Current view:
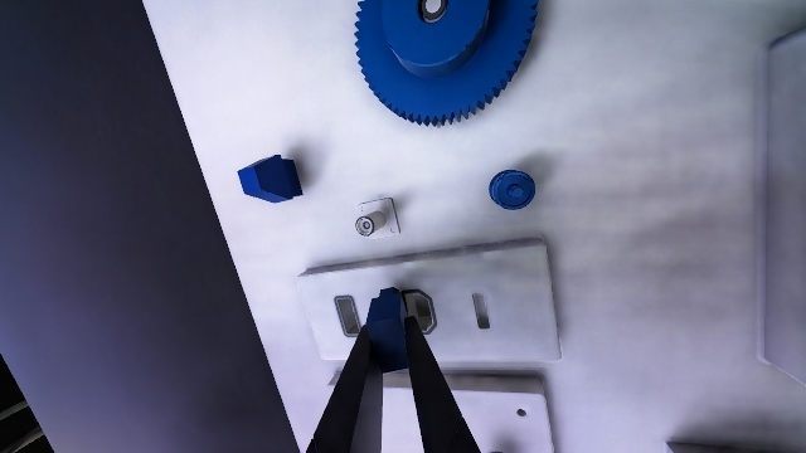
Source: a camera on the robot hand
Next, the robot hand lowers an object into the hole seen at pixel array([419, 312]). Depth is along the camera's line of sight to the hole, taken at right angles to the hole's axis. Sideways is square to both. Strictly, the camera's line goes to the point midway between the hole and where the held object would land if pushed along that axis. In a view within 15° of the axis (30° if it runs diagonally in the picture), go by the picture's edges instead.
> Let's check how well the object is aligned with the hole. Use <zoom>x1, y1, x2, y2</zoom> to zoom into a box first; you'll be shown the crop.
<zoom>330, 250, 460, 380</zoom>
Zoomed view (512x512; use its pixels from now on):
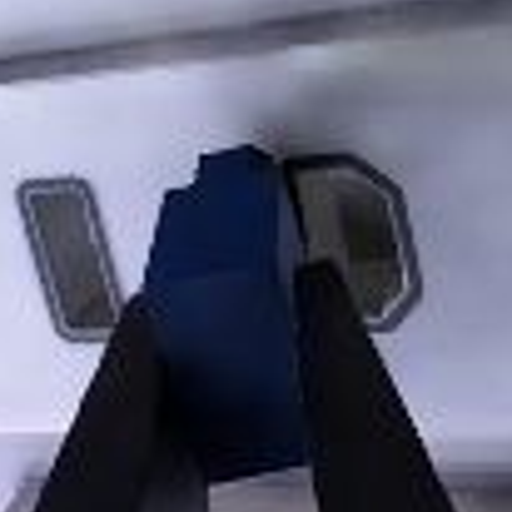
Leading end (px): (252, 210)
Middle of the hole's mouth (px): (353, 244)
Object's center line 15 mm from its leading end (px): (245, 295)
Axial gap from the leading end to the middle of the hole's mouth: 2.9 mm
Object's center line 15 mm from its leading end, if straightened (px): (206, 288)
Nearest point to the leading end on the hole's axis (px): (347, 259)
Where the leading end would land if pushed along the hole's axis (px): (259, 198)
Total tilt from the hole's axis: 15°
